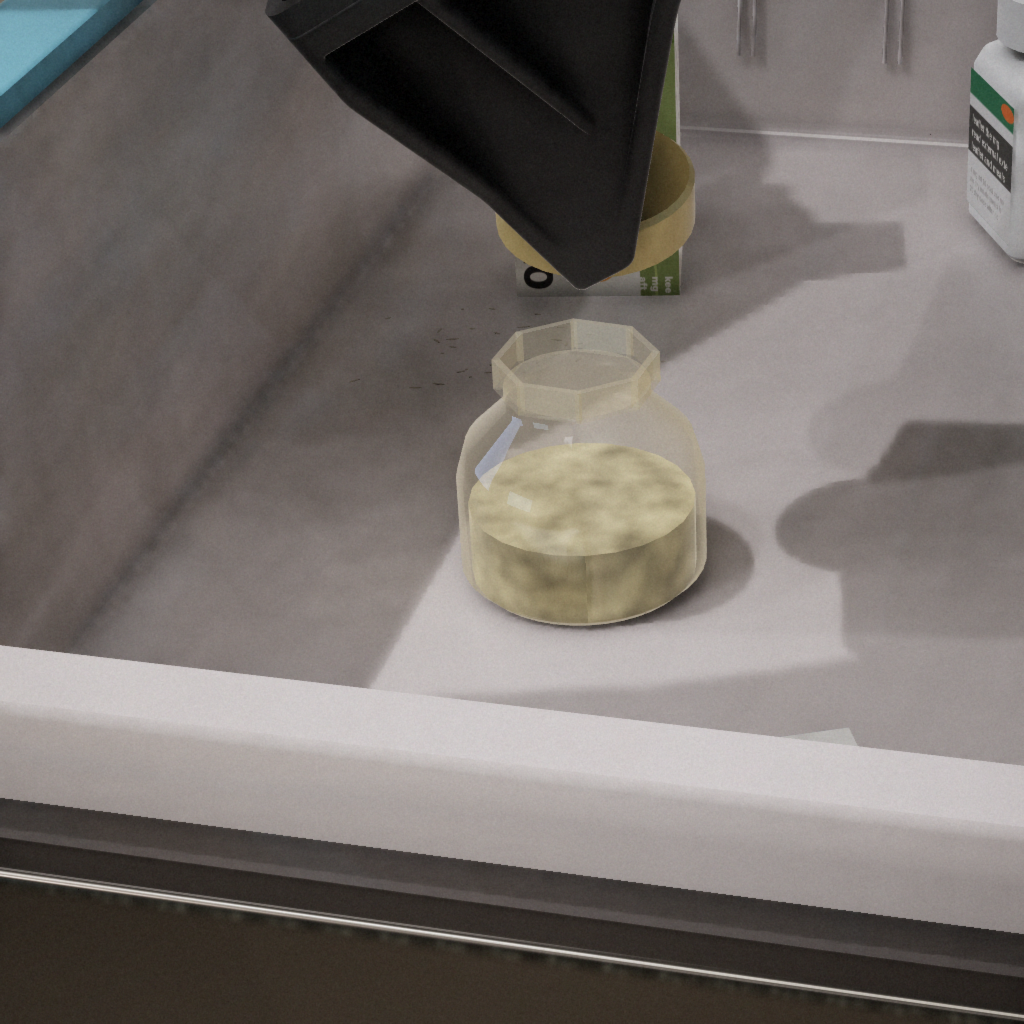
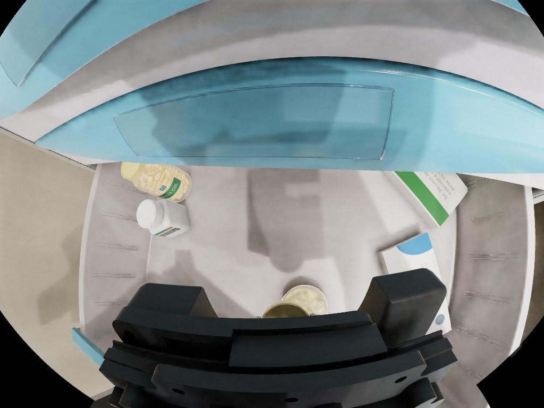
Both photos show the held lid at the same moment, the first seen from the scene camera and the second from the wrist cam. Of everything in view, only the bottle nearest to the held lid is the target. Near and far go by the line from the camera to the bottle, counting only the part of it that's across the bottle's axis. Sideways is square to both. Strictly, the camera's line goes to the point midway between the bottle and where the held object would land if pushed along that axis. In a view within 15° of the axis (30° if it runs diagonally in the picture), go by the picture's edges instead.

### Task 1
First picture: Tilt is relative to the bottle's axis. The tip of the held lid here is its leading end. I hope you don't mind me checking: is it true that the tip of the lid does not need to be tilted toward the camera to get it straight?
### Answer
No
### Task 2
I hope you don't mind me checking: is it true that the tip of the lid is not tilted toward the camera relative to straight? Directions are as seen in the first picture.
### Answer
Yes
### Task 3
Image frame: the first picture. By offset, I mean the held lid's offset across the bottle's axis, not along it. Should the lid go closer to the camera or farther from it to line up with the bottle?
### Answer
Closer
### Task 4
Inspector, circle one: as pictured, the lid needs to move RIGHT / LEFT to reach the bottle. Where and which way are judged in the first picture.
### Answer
Left
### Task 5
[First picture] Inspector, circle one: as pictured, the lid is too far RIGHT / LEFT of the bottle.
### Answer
Right
